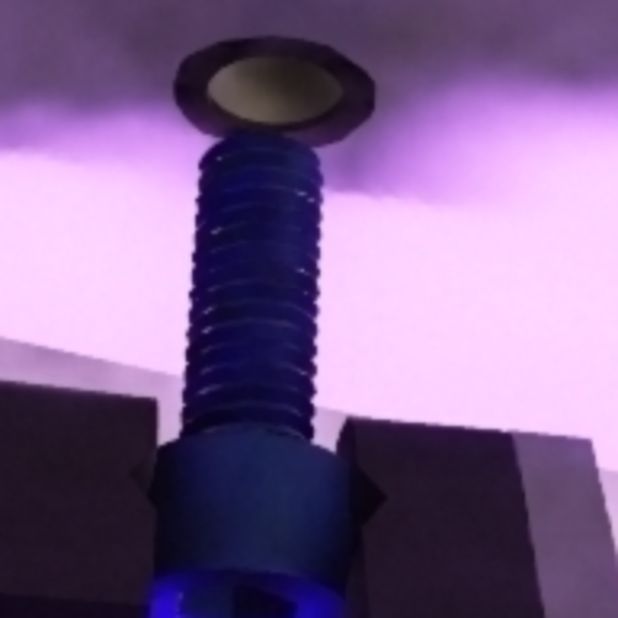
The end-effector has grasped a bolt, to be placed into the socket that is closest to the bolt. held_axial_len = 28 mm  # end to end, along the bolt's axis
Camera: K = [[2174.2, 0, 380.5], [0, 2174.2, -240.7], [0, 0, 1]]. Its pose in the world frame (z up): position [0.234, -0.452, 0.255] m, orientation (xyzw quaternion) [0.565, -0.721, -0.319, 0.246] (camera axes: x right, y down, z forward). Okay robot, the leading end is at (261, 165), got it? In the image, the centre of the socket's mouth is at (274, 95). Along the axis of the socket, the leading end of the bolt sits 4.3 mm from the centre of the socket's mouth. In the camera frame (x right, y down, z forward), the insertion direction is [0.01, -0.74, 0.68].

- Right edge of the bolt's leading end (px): (324, 167)
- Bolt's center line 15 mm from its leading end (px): (249, 388)
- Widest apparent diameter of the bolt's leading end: 125 px
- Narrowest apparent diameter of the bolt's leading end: 63 px
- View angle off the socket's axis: 56 deg
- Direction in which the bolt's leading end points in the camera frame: [0.01, -0.76, 0.65]
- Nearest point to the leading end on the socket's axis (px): (272, 152)
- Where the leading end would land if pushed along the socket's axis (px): (264, 108)
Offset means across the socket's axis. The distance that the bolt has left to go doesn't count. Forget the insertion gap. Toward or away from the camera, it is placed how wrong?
Too far away from the camera
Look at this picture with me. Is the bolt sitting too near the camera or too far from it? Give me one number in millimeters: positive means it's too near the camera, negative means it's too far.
-2 mm
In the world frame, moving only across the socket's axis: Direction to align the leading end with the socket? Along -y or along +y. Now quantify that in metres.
0.001 m -y
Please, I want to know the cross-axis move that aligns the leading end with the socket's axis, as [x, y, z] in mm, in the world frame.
[1.3, -1.1, 0.0]
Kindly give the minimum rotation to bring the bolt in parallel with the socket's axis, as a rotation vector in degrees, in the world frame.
[1, 2, 0]
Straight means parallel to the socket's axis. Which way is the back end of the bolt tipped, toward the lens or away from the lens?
Away from the lens
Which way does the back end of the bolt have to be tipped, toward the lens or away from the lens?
Toward the lens
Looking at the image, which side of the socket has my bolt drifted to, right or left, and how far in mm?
Left, 1 mm
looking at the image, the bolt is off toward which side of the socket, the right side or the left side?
the left side
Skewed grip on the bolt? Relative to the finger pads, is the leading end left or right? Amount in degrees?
0 deg
